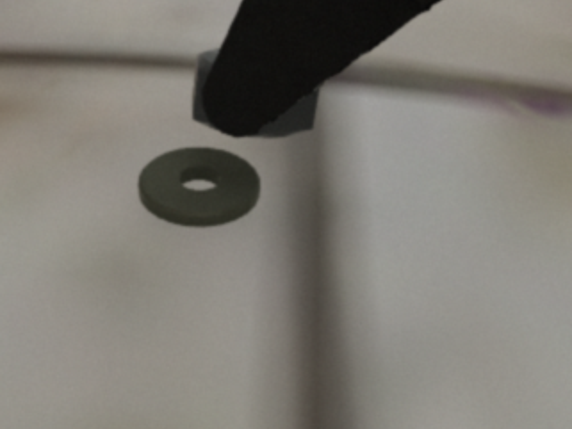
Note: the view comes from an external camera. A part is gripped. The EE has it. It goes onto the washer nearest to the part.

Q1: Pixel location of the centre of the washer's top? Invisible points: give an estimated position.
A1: [199, 177]
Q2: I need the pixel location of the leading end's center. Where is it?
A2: [249, 120]
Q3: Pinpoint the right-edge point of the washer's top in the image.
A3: [261, 180]
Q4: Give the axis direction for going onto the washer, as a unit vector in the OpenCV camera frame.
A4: [-0.14, 0.71, 0.69]
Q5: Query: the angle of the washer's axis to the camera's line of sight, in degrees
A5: 56
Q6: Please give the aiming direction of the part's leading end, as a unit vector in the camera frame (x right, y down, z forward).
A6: [-0.17, 0.84, 0.51]
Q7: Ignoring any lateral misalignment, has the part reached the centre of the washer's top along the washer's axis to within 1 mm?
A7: No
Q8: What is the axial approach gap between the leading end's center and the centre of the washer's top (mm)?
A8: 6.9
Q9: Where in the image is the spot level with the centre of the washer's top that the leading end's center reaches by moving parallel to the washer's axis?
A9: [246, 165]
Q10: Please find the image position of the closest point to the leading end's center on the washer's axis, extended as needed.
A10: [201, 132]
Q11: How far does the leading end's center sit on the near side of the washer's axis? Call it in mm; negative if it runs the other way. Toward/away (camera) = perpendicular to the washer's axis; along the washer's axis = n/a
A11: -3.5
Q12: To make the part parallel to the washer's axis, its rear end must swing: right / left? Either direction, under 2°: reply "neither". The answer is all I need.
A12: Left
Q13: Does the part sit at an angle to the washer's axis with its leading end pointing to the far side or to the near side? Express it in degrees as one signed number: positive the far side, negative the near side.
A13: -13
